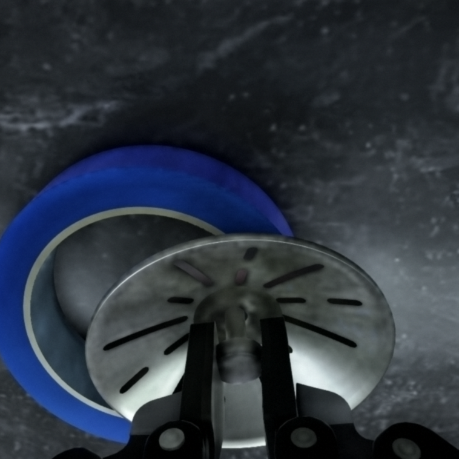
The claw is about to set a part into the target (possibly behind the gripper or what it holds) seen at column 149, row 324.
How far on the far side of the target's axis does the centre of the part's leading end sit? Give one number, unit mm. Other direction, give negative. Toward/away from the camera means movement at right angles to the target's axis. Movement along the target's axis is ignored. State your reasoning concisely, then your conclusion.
Leading end at (238, 315), target at (149, 324)
Gap along the axis ≈ 6.3 mm
Pushed straight in, it lands at (237, 304)
Its miss has a component of 30.5 px to the near side
Scale that way ≈ 2.69 px/mm
Offset = 30.5 / 2.69 = 11.3 mm
Answer: -11.3
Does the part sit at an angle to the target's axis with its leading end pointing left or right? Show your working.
Leading end at (238, 315)
20 mm back along its center line: (242, 367)
If it were straight, that would be at (238, 355)
The difference has a component of 5.9 px right
At about 3.68 px/mm, that's 5.9 / 3.68 = 1.6 mm
Its tail end leans asin(1.6 / 20) = 5° that way, so its leading end points left
Answer: left
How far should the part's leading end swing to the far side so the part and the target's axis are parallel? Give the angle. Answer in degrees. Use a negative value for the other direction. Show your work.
Leading end at (238, 315)
20 mm back along its center line: (242, 367)
If it were straight, that would be at (238, 355)
The difference has a component of 12.7 px to the far side
At about 3.05 px/mm, that's 12.7 / 3.05 = 4.2 mm
Its tail end leans asin(4.2 / 20) = 12° that way, so its leading end points to the near side
Answer: +12
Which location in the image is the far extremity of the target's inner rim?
(140, 416)
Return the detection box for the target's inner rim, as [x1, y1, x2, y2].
[31, 213, 268, 417]
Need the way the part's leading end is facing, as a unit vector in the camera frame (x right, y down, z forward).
[-0.04, -0.58, 0.81]
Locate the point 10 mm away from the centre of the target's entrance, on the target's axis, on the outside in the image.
(144, 342)
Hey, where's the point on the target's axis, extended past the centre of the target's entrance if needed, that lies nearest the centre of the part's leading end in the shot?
(146, 335)
